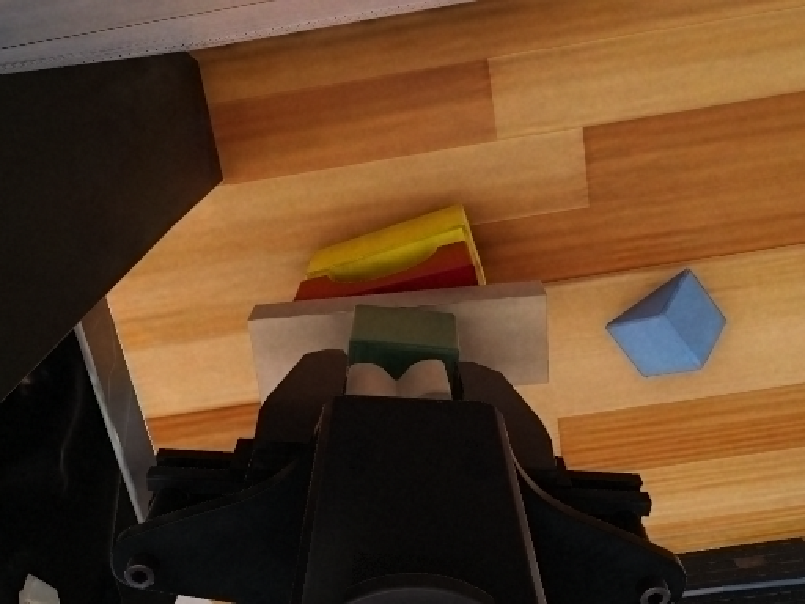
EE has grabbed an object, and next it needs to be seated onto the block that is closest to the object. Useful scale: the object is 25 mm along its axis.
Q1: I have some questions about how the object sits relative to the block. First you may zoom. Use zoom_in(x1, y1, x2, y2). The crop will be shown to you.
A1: zoom_in(290, 340, 510, 560)
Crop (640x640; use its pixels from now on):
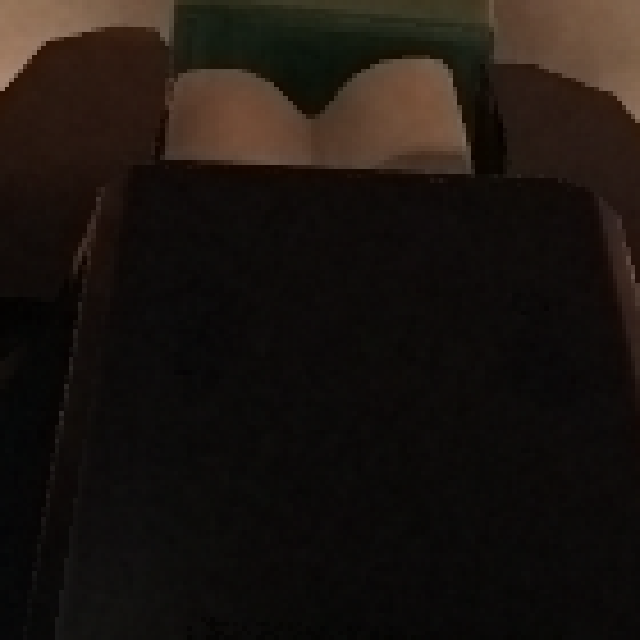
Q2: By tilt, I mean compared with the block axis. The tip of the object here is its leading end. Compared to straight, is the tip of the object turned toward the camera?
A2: No
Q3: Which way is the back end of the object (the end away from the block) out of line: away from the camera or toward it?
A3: Toward it
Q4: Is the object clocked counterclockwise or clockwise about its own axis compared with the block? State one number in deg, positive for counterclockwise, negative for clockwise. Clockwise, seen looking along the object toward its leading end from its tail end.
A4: +8
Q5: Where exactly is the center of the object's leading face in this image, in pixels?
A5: (315, 192)
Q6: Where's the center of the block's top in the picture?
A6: (317, 161)
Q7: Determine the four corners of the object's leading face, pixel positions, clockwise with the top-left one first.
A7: (171, 62), (452, 54), (455, 320), (182, 328)
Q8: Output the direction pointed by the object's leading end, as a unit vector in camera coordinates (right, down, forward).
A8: [-0.02, -0.21, 0.98]
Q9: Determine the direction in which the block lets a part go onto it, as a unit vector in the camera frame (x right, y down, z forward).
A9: [0.00, -0.34, 0.94]
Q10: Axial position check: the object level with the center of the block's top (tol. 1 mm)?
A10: No
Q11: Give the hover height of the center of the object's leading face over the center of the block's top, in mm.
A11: 6.8 mm
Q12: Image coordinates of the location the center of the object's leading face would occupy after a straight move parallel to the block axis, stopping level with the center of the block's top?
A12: (315, 157)
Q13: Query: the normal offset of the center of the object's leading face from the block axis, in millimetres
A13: 0.4 mm
